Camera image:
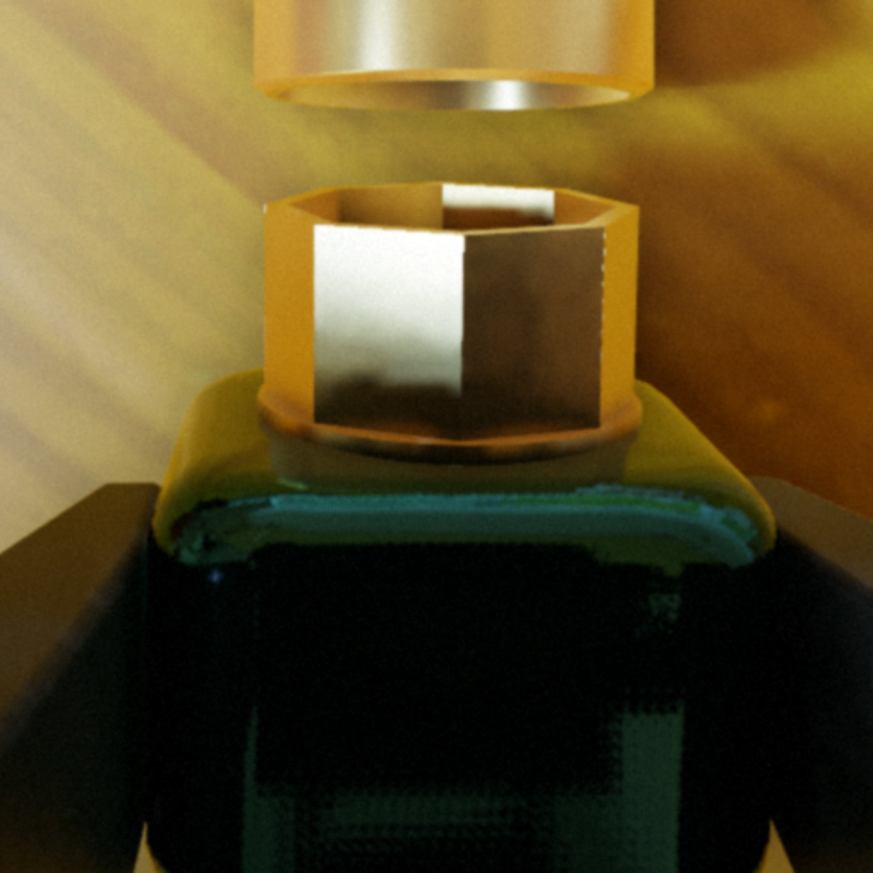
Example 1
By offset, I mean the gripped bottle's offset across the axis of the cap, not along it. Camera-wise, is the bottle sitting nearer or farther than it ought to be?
nearer

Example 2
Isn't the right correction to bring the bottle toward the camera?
No

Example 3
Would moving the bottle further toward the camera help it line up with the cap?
No

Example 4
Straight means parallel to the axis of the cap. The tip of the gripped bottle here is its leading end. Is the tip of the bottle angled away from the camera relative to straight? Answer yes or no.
no
